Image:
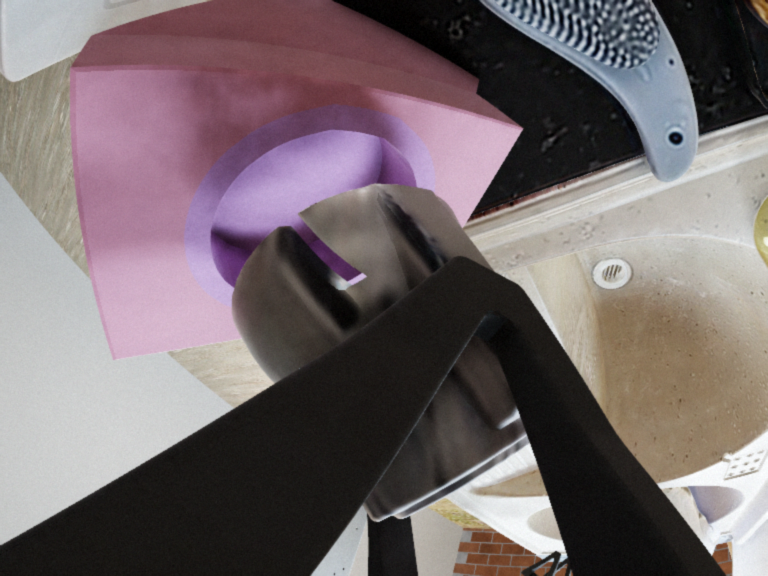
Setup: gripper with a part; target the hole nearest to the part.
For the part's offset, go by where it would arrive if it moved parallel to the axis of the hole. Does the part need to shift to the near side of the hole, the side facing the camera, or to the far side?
far

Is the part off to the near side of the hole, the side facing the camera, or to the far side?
near
